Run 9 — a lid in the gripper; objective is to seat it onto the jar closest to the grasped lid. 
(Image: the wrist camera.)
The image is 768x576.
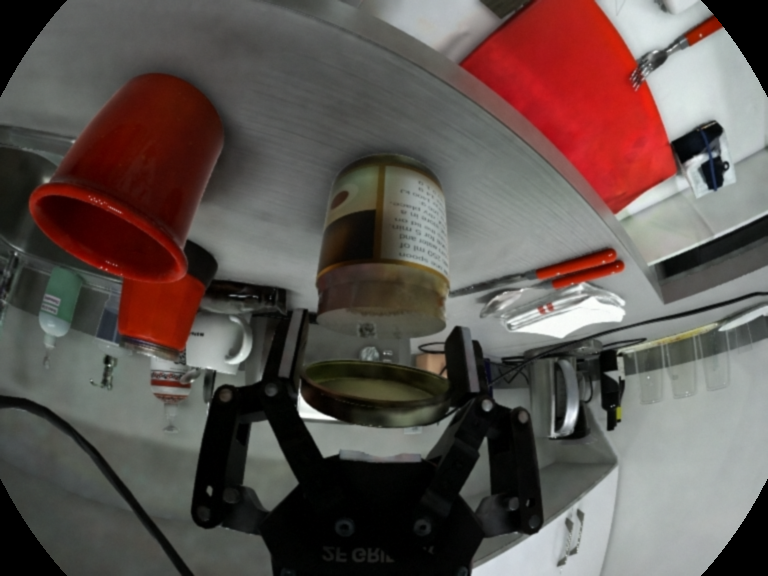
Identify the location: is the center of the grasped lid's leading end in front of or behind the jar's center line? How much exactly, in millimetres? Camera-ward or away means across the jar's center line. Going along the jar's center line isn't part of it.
Can't tell exactly from this view: probably between 7 mm in front and 3 mm behind. I'd look again from closer, or from another side.

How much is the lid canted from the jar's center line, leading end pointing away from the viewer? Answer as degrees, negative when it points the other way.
-19

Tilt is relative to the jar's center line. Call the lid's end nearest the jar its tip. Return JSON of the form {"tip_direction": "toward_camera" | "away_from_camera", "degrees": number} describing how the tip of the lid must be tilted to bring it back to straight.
{"tip_direction": "away_from_camera", "degrees": 19}

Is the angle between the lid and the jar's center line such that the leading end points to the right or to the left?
right

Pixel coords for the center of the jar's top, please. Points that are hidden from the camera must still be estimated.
[381, 326]

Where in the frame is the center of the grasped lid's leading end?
[377, 376]

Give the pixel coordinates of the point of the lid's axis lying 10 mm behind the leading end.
[375, 395]

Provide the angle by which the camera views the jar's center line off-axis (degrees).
76°

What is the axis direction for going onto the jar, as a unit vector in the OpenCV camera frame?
[0.04, -0.93, 0.36]

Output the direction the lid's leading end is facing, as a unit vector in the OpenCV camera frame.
[0.11, -0.99, 0.04]

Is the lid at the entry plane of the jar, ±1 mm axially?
no

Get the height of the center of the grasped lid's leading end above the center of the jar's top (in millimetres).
26 mm

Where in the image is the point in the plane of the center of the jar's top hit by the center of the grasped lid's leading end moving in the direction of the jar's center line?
[380, 324]
